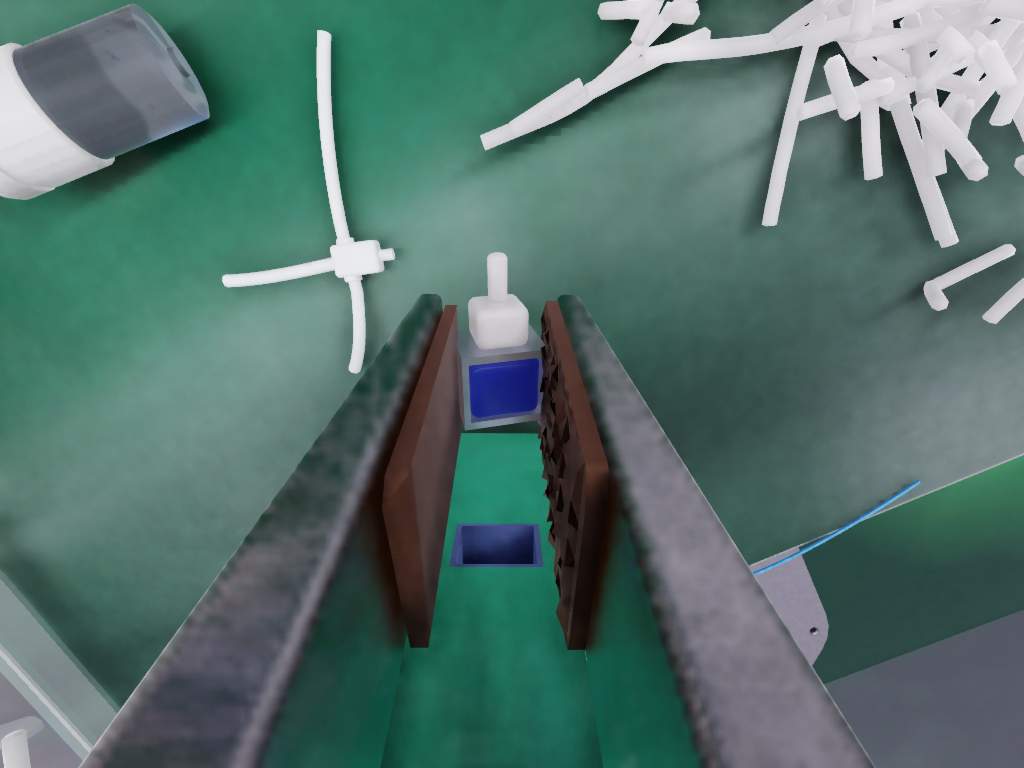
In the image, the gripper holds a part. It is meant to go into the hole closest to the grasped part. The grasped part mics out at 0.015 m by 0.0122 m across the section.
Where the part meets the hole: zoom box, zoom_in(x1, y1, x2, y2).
zoom_in(270, 190, 740, 660)
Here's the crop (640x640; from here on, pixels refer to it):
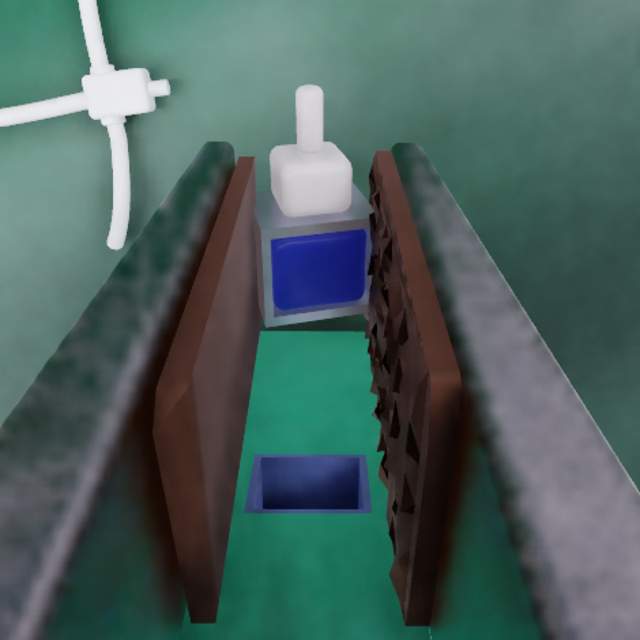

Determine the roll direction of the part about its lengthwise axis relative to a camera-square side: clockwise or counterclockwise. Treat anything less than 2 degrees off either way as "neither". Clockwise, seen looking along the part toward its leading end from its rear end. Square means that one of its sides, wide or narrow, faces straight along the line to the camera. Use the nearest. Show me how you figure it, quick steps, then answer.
Across its leading end, its midline runs from (257, 303) to (362, 289)
Square to the camera, that would run from (257, 296) to (364, 295)
So it's rolled about 13° counterclockwise
Answer: Counterclockwise

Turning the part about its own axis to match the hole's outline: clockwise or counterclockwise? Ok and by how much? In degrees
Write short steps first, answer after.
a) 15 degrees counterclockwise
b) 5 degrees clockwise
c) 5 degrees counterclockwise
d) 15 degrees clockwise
Across its leading end, its midline runs from (257, 303) to (362, 289)
Matched to the hole, that would run from (257, 295) to (364, 296)
So it's rolled about 15° counterclockwise
Answer: d

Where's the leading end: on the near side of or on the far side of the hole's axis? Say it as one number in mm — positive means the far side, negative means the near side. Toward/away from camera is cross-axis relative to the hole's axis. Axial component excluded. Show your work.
Leading end at (311, 296), hole at (309, 481)
Gap along the axis ≈ 28.7 mm
Pushed straight in, it lands at (311, 474)
Its miss has a component of 7.0 px to the far side
Scale that way ≈ 3.97 px/mm
Offset = 7.0 / 3.97 = 1.8 mm
Answer: +1.8

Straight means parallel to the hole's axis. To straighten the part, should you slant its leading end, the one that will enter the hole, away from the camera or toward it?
toward

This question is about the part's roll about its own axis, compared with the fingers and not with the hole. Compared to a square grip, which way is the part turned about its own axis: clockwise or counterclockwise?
Counterclockwise

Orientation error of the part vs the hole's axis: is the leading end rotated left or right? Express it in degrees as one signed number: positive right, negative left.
0

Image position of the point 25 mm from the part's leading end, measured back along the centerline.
(309, 120)

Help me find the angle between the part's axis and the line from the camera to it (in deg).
58 degrees

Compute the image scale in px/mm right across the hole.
6.7

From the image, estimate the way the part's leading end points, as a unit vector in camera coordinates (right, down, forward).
[-0.01, 0.88, 0.48]

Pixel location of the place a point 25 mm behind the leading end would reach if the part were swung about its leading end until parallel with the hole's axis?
(310, 112)
